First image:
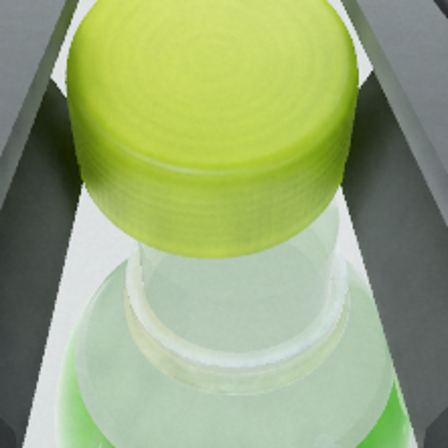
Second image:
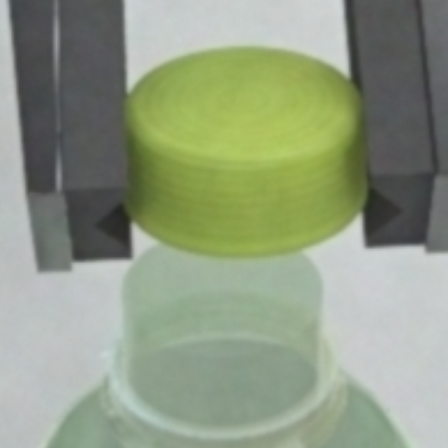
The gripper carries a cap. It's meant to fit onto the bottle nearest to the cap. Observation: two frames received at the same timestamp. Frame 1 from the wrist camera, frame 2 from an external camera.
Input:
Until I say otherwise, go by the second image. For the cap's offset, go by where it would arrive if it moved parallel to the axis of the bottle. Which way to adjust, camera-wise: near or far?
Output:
Near.
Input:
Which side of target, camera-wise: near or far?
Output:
Far.
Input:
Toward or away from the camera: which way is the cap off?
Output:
Away from the camera
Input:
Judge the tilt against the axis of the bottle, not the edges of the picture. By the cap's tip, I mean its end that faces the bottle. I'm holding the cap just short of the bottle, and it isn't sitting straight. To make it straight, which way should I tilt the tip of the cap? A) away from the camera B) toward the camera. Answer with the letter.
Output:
A
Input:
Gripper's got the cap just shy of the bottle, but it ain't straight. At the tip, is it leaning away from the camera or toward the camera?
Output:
Toward
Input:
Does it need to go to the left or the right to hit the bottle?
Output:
left
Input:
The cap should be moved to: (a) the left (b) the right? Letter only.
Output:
a
